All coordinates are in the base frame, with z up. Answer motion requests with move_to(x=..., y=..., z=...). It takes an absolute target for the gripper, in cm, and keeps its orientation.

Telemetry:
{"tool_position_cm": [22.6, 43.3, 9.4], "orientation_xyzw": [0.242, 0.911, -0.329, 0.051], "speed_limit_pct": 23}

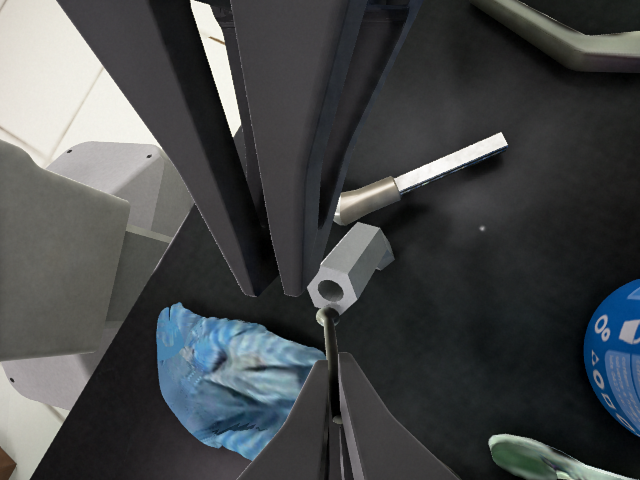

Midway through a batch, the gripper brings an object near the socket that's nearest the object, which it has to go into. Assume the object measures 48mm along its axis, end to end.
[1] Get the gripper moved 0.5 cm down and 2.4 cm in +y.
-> move_to(x=22.6, y=45.7, z=8.9)
